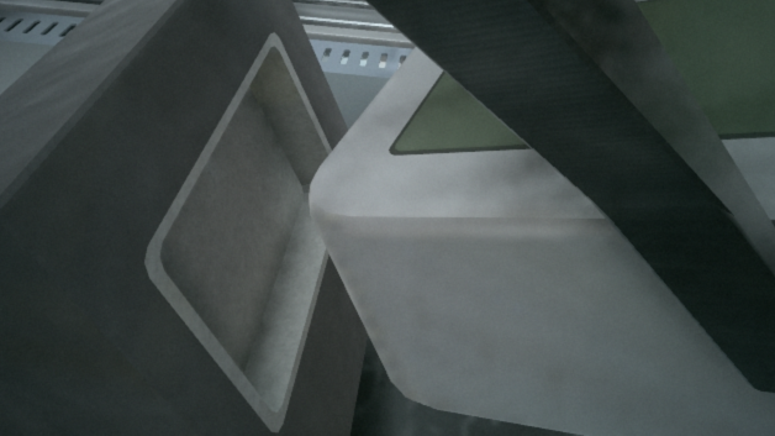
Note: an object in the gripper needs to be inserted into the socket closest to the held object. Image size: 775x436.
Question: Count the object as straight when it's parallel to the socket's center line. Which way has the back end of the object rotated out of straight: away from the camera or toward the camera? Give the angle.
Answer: Toward the camera, 13°
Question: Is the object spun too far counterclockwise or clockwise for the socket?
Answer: Clockwise
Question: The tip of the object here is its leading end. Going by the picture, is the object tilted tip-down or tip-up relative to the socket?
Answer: tip-up
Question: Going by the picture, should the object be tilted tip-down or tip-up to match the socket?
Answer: tip-down
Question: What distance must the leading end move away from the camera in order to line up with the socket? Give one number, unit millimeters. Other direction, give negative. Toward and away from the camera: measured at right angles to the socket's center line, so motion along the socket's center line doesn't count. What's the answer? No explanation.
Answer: 0.0
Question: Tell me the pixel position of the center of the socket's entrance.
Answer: (276, 211)
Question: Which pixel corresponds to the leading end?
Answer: (408, 187)
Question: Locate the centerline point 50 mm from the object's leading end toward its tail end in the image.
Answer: (671, 182)
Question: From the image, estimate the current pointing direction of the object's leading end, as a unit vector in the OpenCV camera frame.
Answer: [-0.86, 0.00, 0.51]
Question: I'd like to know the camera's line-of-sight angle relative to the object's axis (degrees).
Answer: 62°
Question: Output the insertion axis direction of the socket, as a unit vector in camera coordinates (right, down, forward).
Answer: [-0.94, 0.17, 0.31]
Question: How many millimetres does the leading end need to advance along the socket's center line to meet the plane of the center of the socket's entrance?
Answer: 30.7 mm
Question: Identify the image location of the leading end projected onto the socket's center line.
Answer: (407, 186)
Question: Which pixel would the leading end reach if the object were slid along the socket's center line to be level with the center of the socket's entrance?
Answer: (276, 212)
